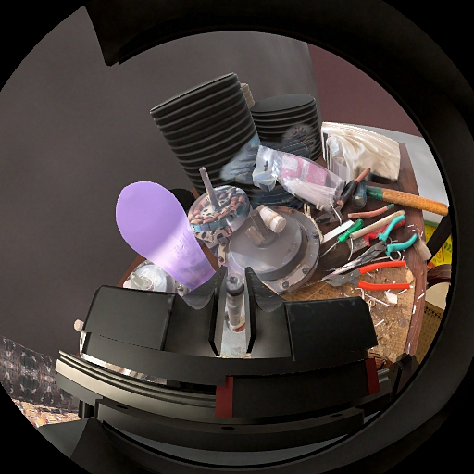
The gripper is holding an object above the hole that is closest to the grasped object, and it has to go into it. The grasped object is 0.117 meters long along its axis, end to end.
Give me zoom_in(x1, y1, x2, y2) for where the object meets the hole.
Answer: zoom_in(180, 270, 280, 370)
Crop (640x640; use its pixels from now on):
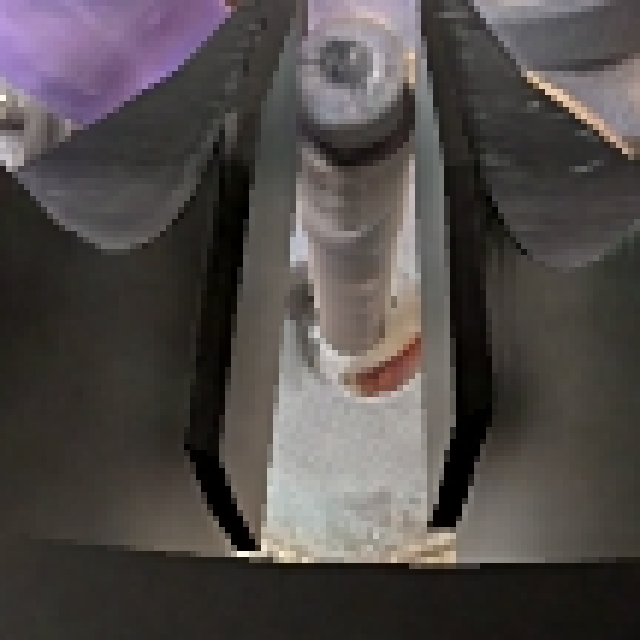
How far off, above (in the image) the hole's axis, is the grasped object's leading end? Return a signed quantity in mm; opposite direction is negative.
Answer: -0.1
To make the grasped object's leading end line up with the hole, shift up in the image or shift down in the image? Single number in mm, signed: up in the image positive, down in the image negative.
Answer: 0.1
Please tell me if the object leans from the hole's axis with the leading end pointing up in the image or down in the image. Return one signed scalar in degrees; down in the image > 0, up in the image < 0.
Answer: 0
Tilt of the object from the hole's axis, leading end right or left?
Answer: Left
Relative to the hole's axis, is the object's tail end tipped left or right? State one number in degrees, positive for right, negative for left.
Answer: 19
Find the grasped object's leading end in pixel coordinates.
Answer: (352, 321)
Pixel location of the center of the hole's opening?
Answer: (370, 331)
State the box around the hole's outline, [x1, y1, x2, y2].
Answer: [306, 267, 436, 397]
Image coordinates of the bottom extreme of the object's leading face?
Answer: (352, 355)
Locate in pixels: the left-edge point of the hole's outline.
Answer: (306, 336)
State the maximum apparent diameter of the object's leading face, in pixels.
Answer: 73
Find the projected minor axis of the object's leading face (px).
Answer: 68
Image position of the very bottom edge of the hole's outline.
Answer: (370, 397)
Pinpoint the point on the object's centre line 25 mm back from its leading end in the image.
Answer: (352, 287)
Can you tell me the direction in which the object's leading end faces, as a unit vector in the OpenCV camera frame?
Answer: [-0.01, 0.63, 0.78]
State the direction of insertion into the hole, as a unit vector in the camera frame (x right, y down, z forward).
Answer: [0.32, 0.59, 0.74]
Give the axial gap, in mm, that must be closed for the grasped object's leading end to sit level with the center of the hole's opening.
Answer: Can't tell exactly from this far: probably 3 to 30 mm. A closer look would help.
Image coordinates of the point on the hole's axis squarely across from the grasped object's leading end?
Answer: (352, 320)
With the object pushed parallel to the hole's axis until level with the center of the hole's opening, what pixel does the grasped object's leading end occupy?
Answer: (370, 332)
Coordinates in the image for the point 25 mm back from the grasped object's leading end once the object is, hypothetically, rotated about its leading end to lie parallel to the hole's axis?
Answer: (305, 290)
